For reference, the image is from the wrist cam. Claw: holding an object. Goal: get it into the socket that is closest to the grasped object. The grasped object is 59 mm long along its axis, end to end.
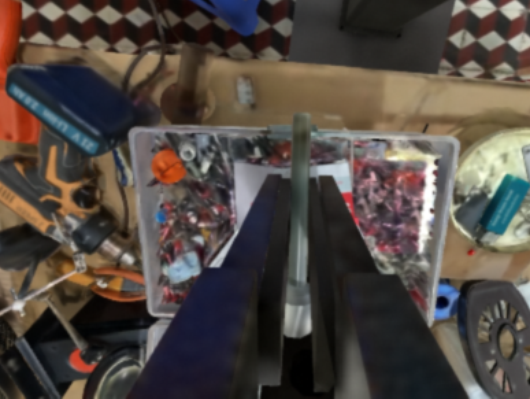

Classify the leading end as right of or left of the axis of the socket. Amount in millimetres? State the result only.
Left, 5.5 mm
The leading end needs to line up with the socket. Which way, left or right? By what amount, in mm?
Right, 5.5 mm
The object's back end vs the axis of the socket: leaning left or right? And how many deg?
Left, 1 deg
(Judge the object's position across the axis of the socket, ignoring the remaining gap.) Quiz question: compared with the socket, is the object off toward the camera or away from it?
Toward it
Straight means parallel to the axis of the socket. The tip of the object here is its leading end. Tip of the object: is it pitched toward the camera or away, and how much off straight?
Toward, 8°
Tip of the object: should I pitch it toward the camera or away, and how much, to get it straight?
Away, 8°
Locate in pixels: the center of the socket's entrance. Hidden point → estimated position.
[310, 370]
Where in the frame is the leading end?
[294, 327]
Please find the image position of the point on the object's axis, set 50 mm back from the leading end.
[304, 146]
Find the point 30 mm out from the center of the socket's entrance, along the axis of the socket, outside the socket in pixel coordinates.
[316, 286]
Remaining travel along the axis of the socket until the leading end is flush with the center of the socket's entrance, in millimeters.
20.5 mm
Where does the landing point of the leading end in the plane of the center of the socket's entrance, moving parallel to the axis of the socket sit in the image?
[291, 385]
